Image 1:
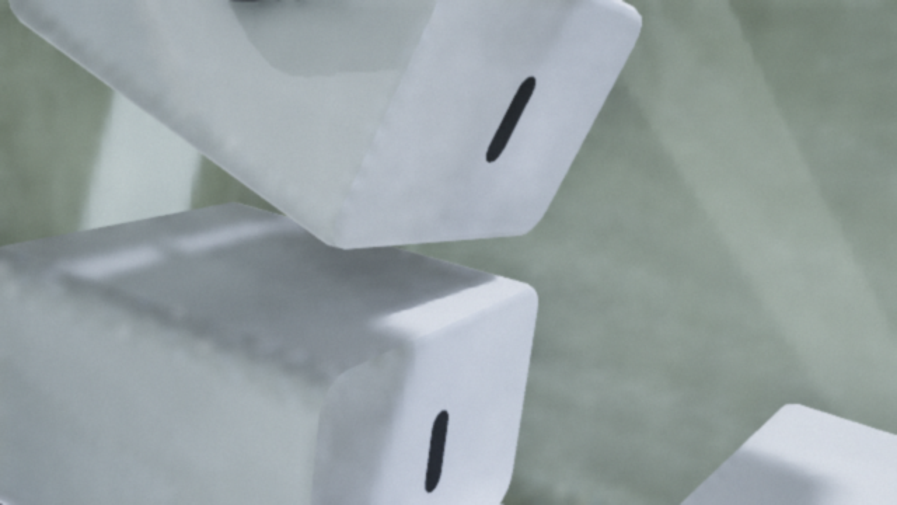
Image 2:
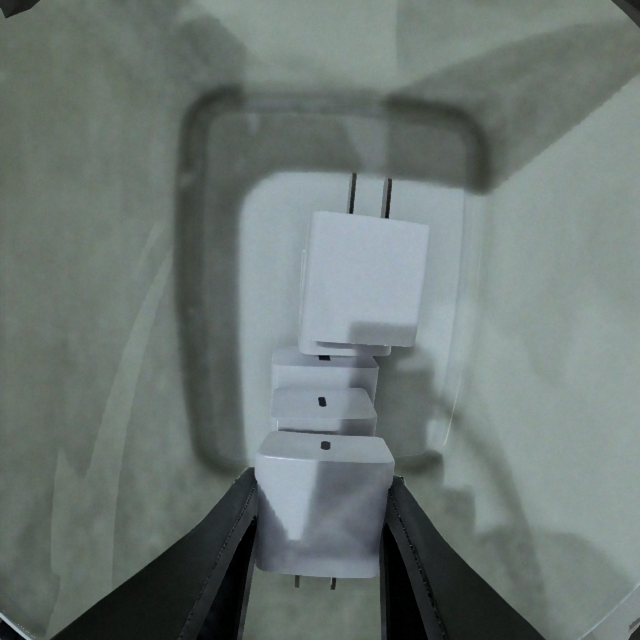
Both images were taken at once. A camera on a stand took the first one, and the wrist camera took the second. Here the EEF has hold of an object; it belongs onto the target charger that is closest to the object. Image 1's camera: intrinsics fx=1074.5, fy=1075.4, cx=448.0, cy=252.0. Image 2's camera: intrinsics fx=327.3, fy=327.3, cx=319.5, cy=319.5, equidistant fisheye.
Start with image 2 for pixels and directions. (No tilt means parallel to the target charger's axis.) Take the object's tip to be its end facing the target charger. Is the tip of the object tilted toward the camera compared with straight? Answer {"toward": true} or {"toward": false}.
{"toward": false}
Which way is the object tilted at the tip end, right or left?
Right
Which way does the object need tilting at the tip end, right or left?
Left
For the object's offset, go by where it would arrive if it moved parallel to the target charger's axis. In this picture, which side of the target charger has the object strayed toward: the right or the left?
It has strayed toward the left.
